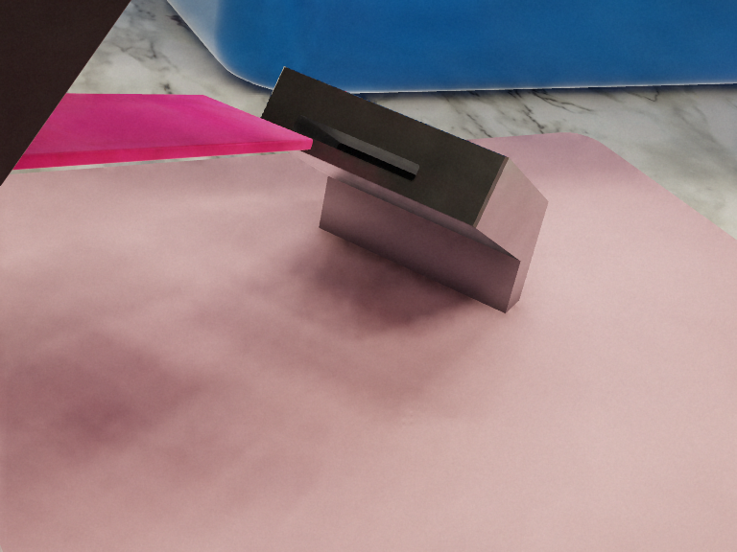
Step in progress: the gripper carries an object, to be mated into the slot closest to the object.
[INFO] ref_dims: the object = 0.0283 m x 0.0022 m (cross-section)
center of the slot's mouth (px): (354, 147)
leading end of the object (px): (256, 121)
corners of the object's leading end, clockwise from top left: (204, 94), (314, 138), (311, 149), (201, 104)
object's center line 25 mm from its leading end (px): (179, 123)
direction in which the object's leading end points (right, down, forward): [0.47, -0.13, 0.87]
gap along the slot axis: 12.5 mm
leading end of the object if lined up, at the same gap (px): (332, 131)
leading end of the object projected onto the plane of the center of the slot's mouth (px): (281, 137)

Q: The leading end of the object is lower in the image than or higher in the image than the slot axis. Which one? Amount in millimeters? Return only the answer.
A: 3.6 mm higher

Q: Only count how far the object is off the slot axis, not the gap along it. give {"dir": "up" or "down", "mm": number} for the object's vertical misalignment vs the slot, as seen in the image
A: {"dir": "up", "mm": 3.6}

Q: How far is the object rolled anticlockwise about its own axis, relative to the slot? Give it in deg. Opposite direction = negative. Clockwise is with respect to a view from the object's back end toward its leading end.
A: 1

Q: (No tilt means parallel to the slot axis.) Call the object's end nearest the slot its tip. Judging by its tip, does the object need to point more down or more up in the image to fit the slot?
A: down
